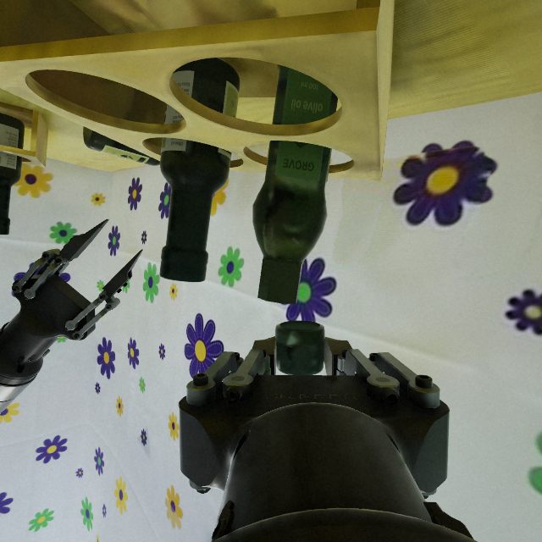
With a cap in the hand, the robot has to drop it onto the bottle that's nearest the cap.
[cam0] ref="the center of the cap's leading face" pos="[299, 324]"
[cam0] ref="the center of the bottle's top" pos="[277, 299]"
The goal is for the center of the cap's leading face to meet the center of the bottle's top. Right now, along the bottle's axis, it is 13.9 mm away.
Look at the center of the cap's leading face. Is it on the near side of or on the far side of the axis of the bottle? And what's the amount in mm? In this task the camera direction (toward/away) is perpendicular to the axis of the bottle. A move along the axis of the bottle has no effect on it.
Hard to tell from this view: somewhere between 9.0 mm to the near side and 8.0 mm to the far side. I'd look again from closer, or from another side.
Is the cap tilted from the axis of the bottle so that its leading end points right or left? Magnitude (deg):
Left, 8 deg
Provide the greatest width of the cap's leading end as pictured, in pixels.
49 px
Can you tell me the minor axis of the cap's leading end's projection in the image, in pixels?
11 px
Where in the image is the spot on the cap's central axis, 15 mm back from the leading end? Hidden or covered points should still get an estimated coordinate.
[299, 347]
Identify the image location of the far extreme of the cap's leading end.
[299, 319]
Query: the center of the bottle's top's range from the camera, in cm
21.7 cm
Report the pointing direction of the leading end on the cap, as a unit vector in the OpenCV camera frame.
[-0.01, -1.00, -0.07]
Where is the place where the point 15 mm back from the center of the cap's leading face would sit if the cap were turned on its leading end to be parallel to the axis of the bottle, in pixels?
[296, 347]
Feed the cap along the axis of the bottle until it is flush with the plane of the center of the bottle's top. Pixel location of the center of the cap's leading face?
[302, 303]
